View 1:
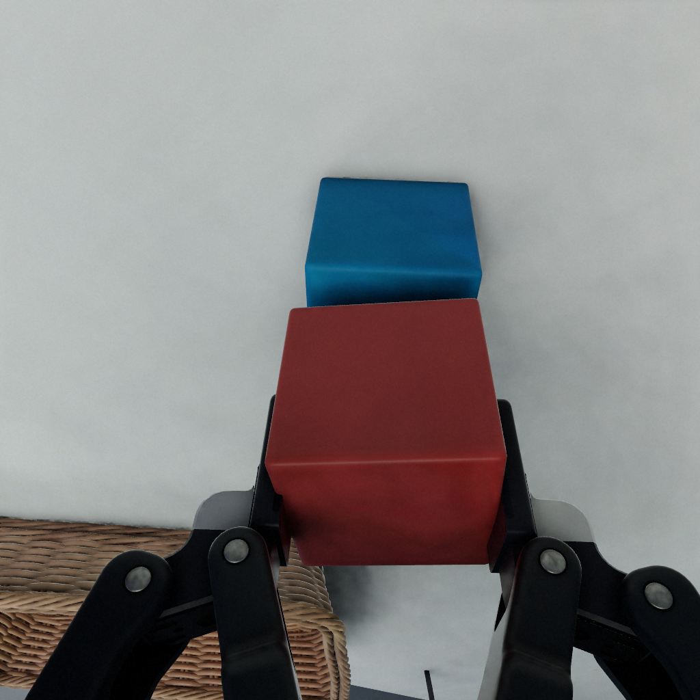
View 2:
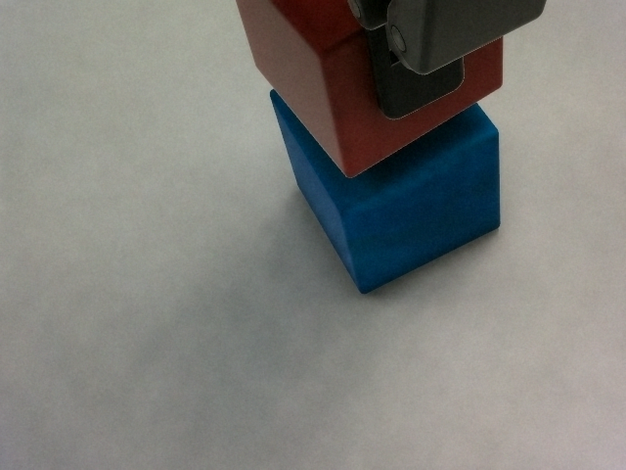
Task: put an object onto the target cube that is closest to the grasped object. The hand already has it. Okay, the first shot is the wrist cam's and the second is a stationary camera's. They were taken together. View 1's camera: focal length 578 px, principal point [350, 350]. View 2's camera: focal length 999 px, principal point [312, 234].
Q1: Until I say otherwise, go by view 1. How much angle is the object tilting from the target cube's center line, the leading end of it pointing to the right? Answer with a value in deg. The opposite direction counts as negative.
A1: -1

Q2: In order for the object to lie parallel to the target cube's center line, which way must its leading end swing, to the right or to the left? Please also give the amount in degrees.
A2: right, 1 degree

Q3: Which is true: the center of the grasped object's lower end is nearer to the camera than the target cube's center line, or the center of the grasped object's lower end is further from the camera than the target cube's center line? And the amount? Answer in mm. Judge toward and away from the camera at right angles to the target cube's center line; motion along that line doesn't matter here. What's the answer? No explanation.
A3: nearer, 1 mm

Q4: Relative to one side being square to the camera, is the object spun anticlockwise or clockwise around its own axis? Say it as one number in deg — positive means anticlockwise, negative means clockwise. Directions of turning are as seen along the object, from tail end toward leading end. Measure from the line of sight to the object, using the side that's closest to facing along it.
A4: 3

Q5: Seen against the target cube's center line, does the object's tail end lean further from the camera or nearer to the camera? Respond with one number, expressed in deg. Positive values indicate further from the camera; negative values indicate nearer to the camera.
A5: 0

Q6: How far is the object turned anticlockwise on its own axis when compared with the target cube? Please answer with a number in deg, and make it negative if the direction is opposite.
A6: 7

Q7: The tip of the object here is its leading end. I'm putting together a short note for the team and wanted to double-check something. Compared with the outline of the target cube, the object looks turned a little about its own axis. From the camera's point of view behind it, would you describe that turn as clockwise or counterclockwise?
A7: Counterclockwise
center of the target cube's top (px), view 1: [388, 333]
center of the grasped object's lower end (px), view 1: [387, 364]
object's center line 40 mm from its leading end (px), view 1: [389, 486]
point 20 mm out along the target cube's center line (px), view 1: [387, 383]
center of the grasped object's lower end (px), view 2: [375, 77]
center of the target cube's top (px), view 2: [379, 109]
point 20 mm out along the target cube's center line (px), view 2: [371, 61]
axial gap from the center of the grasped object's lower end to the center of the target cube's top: 14 mm
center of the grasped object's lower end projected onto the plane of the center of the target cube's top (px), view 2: [381, 108]
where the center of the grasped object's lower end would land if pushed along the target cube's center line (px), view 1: [388, 332]
